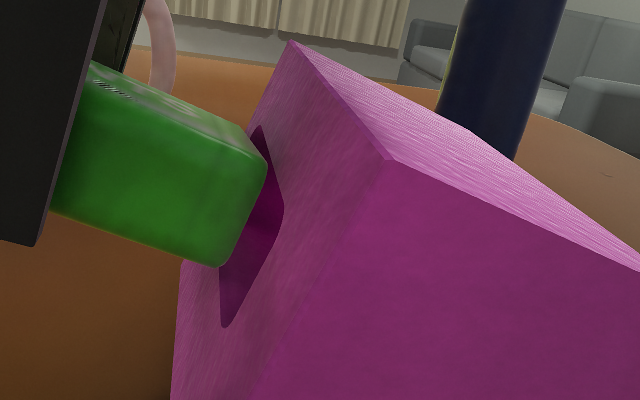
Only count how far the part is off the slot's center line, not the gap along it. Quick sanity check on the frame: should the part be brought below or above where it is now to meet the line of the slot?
Below

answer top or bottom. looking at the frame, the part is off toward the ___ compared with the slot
top

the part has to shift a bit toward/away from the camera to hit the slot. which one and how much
toward, 12.6 mm
